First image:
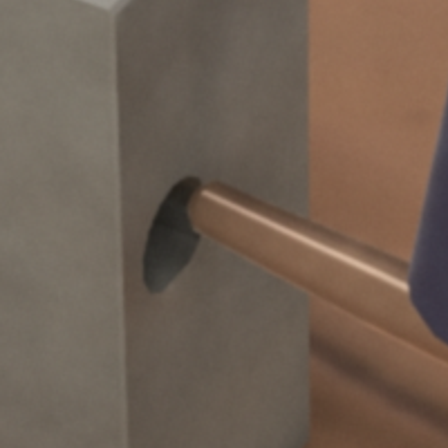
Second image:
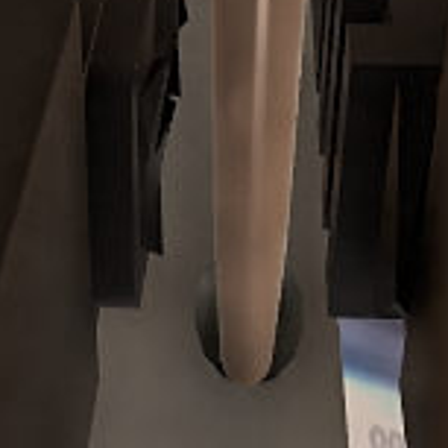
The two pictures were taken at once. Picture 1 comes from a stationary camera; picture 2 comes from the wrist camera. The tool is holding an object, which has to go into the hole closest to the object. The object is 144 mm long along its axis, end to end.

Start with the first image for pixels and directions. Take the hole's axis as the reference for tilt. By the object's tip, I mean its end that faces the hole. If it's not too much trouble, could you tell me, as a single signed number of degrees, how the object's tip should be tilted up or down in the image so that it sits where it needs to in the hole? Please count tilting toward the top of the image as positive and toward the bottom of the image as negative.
-5°
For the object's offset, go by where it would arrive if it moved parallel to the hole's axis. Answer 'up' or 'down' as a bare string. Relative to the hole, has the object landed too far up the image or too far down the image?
up
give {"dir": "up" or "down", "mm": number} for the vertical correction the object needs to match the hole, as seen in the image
{"dir": "down", "mm": 4}
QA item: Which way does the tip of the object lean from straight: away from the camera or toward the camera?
The tip leans 6° toward the camera.
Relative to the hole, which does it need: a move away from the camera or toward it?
away
